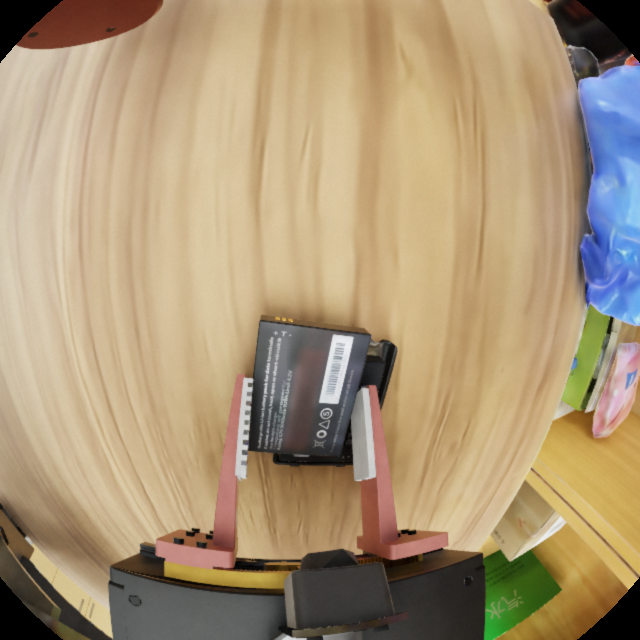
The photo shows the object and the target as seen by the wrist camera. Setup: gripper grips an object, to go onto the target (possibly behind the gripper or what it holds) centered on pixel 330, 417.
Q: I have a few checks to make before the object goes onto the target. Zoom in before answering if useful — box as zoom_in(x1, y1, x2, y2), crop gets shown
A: zoom_in(140, 210, 500, 570)
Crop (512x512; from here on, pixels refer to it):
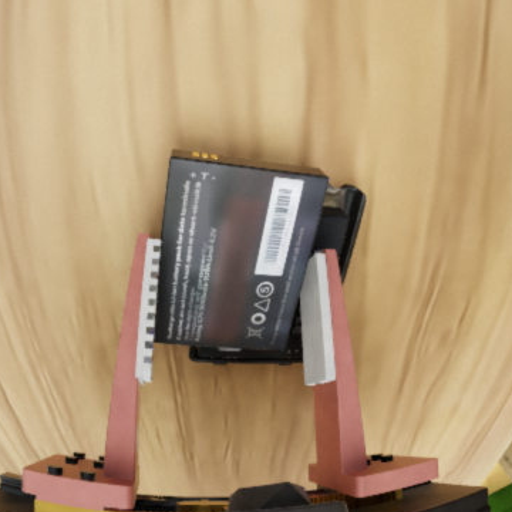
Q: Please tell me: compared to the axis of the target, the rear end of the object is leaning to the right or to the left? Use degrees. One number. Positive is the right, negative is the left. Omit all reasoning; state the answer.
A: 0
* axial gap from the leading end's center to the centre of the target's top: 5 mm
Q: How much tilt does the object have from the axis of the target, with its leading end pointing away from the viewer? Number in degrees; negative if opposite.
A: 0
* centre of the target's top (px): [270, 294]
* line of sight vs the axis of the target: 37°
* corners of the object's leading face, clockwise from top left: [171, 147], [320, 167], [279, 333], [153, 325]
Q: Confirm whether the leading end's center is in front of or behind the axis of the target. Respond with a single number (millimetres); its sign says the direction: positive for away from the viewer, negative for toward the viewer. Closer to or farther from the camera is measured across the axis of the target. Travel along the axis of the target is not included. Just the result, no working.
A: -25
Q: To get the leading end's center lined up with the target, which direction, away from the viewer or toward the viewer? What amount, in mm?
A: away, 25 mm
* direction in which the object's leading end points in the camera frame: [-0.16, -0.26, 0.95]
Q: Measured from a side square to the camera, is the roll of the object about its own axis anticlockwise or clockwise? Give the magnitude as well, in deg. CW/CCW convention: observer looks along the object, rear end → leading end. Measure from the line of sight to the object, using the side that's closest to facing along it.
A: clockwise, 19°
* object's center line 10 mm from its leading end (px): [234, 269]
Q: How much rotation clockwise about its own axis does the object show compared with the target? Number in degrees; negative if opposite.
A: 1
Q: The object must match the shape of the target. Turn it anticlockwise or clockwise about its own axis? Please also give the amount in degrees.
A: anticlockwise, 1°
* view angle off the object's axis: 30°
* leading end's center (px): [231, 254]
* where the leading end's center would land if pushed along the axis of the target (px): [229, 247]
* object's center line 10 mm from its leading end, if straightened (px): [234, 269]
